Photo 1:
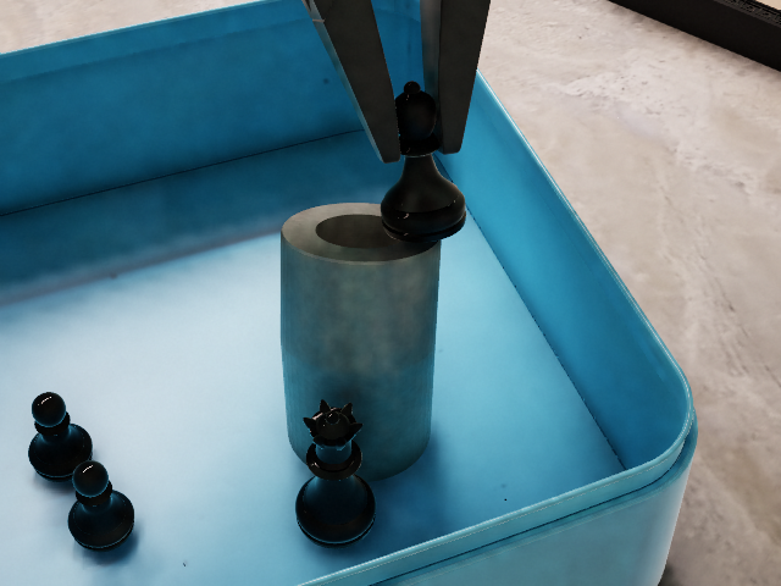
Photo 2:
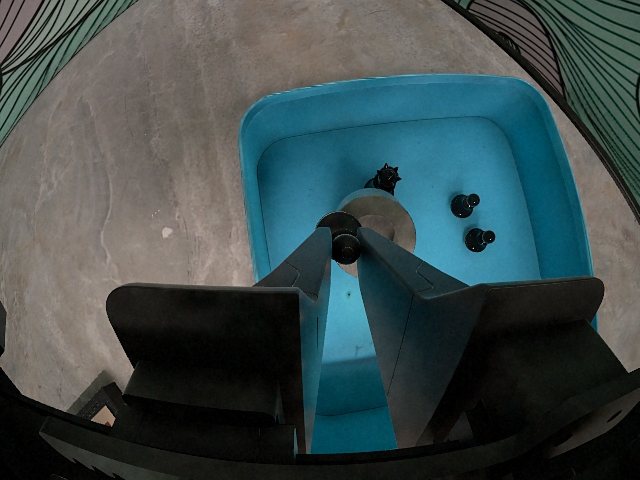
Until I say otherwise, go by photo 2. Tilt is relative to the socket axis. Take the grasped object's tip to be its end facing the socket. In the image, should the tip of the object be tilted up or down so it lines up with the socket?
up
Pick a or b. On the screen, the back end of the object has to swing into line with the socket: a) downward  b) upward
a
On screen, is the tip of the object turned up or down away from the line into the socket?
down
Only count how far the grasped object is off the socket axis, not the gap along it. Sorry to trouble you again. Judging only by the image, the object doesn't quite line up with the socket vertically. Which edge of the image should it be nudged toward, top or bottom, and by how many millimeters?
Bottom, 2.5 mm
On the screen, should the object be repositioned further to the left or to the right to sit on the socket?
It should be repositioned further to the right.
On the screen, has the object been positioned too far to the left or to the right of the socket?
It has been positioned too far to the left.
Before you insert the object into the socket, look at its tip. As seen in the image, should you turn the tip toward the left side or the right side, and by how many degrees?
The right side, 8.6 degrees
